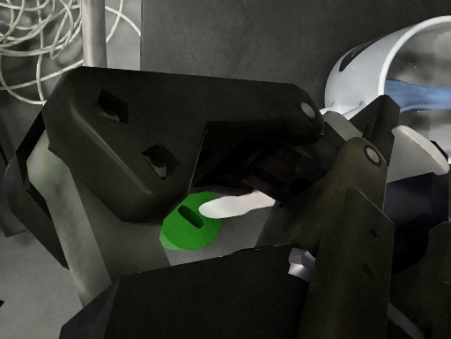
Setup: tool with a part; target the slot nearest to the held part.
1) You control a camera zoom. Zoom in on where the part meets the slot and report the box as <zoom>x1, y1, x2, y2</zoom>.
<zoom>150, 160, 250, 260</zoom>
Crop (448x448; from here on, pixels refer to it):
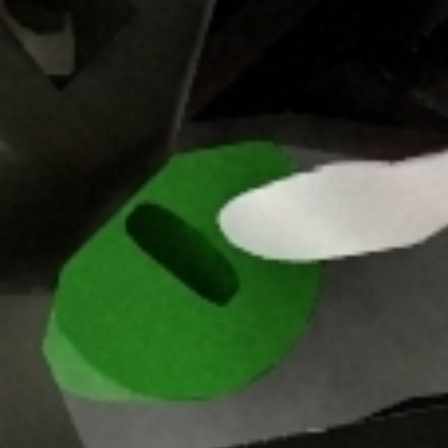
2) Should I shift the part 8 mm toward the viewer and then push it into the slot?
Yes. It's already straight, so go ahead.
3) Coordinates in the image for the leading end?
(234, 237)
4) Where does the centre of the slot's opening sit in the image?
(184, 251)
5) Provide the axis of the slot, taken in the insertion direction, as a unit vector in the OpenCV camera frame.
[-0.31, 0.16, 0.94]
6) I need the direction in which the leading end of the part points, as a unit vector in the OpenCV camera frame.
[-0.31, 0.16, 0.94]
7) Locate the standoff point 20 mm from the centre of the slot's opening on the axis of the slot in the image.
(218, 242)
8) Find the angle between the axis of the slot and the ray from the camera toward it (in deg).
15
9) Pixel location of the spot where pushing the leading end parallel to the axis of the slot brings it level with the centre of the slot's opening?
(231, 238)
